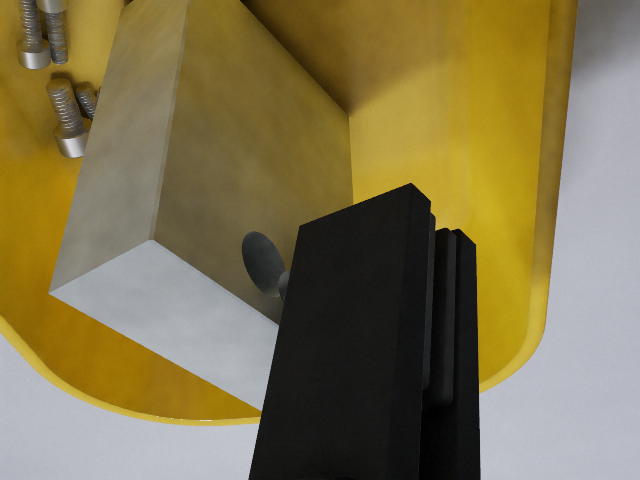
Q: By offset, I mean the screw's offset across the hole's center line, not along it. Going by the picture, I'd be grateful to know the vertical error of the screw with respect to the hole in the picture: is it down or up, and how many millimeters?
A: Down, 8 mm
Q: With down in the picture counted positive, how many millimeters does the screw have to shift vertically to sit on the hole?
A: -8 mm
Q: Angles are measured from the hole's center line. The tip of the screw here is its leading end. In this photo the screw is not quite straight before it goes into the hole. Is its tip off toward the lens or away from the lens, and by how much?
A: Away from the lens, 4°
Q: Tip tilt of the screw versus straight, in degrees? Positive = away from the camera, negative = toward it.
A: +4°
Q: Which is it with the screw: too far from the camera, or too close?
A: Too far from the camera, 1 mm.
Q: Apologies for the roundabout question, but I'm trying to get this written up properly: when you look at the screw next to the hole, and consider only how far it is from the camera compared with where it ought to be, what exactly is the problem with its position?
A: It's too far from the camera
